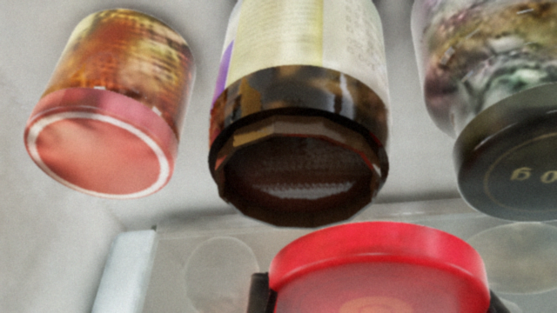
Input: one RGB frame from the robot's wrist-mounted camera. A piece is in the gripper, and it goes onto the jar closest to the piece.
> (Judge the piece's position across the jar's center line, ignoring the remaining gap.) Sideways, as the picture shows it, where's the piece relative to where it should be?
Too far right

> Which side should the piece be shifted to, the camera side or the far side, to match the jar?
The camera side, 2.3 mm.

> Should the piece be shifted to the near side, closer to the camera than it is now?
Yes

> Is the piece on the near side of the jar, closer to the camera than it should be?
No
